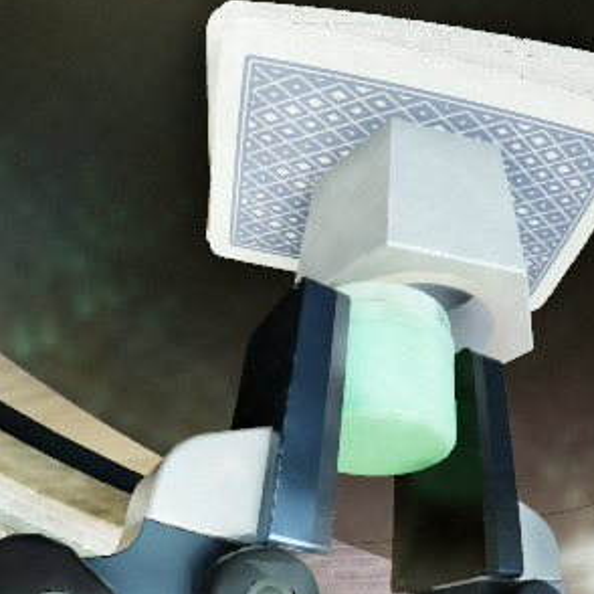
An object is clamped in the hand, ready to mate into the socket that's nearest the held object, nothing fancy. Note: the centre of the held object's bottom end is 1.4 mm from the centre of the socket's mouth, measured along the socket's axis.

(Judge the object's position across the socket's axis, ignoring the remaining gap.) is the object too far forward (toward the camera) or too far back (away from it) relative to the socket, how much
too far forward, 3 mm
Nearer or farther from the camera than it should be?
nearer
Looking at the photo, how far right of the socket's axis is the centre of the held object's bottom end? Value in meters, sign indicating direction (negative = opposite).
-0.007
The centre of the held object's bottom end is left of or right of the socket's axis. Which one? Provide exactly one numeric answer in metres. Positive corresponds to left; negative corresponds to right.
+0.007
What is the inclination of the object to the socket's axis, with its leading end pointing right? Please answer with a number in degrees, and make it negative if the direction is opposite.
-1
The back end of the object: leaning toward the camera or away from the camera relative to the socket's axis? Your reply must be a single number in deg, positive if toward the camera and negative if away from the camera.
0
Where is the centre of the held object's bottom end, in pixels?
(375, 327)
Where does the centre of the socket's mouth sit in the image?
(418, 332)
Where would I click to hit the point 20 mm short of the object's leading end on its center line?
(370, 434)
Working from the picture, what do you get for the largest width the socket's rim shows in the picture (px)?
152 px
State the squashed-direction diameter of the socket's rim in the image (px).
88 px
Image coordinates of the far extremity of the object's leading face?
(376, 366)
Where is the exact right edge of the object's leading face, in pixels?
(449, 328)
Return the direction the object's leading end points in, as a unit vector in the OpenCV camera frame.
[0.06, -0.65, 0.76]
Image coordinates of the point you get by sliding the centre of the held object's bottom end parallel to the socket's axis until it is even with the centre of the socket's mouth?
(376, 321)
